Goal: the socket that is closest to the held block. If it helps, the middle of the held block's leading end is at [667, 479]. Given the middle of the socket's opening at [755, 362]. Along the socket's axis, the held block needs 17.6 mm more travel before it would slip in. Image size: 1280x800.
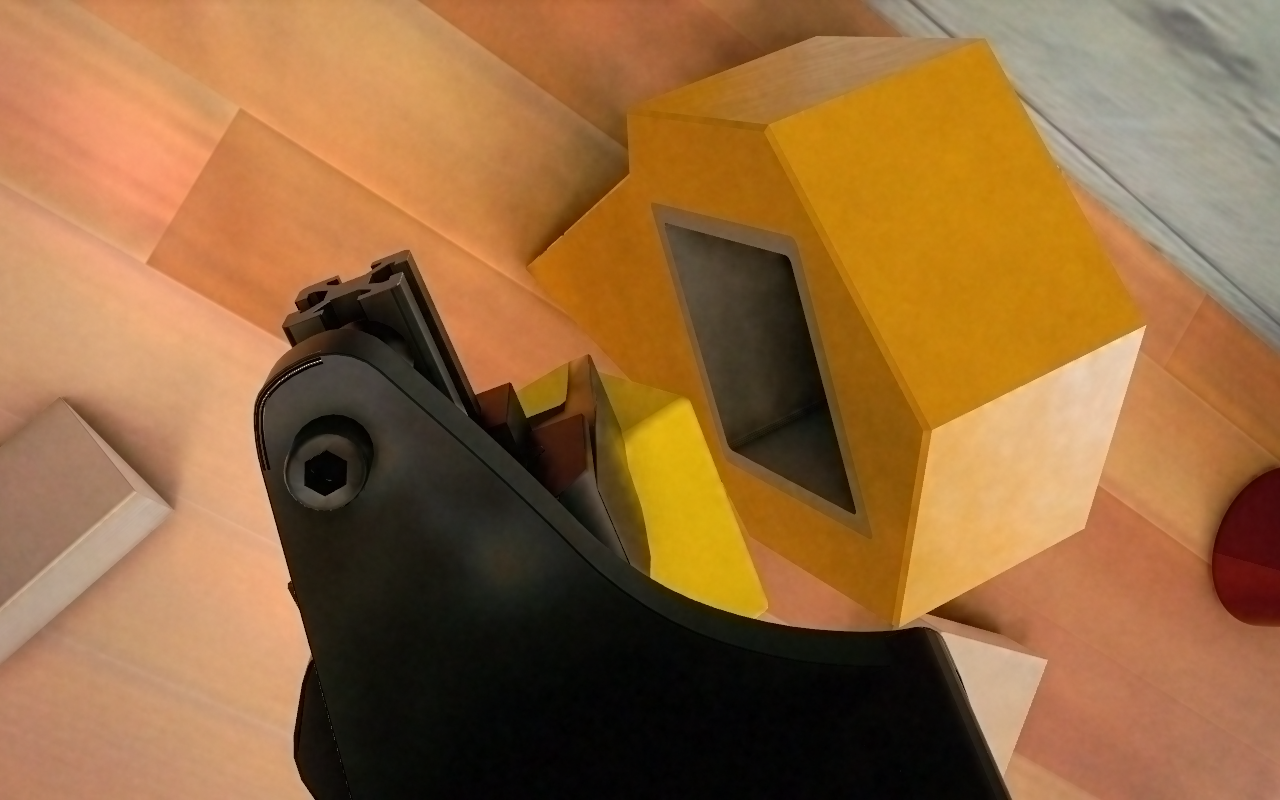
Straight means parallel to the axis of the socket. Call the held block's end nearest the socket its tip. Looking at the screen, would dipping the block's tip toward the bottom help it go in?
Yes
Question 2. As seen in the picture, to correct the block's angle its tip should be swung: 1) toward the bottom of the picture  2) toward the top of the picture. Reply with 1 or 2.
1
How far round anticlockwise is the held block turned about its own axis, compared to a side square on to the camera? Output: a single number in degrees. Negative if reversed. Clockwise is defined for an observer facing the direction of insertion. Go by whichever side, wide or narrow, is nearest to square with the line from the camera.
-27
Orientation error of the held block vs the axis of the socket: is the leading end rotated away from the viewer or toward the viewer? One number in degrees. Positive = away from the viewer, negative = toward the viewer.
5
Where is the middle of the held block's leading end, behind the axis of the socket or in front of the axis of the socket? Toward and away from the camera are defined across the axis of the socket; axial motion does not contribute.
In front
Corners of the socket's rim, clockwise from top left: [663, 222], [789, 256], [857, 516], [728, 448]
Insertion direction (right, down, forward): [0.87, -0.39, 0.31]
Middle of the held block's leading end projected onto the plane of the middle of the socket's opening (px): [786, 423]
